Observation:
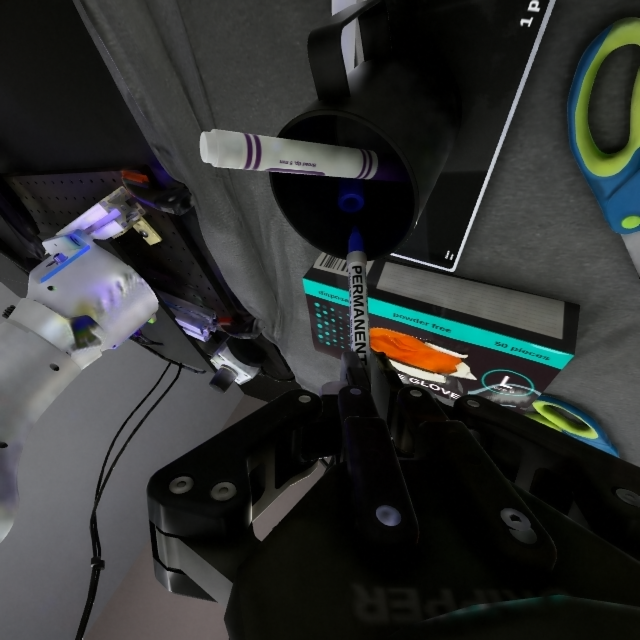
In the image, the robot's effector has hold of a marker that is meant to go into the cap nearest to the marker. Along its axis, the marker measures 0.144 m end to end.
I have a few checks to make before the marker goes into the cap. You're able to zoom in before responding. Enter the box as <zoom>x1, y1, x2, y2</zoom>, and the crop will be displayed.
<zoom>310, 180, 410, 280</zoom>
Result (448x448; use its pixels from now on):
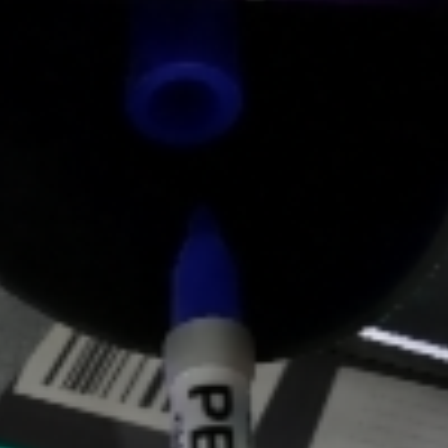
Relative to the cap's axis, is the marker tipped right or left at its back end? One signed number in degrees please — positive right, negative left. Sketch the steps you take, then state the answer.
Leading end at (201, 207)
30 mm back along its center line: (210, 390)
If it were straight, that would be at (205, 391)
The difference has a component of 4.4 px right
At about 7.94 px/mm, that's 4.4 / 7.94 = 0.6 mm
Its back end leans asin(0.6 / 30) = 1° that way, so its leading end points left
Final answer: 1
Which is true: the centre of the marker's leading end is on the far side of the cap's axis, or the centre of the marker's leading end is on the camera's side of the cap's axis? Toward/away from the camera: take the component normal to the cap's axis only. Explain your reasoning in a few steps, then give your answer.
Leading end at (201, 207), cap at (183, 106)
Gap along the axis ≈ 15.7 mm
Pushed straight in, it lands at (199, 120)
Its miss has a component of 15.1 px away from the camera
Scale that way ≈ 5.31 px/mm
Offset = 15.1 / 5.31 = 2.8 mm
Final answer: Far side
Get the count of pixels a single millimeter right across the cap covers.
7.3
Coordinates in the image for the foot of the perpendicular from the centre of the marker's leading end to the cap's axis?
(185, 193)
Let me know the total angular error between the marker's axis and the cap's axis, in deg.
1 degree
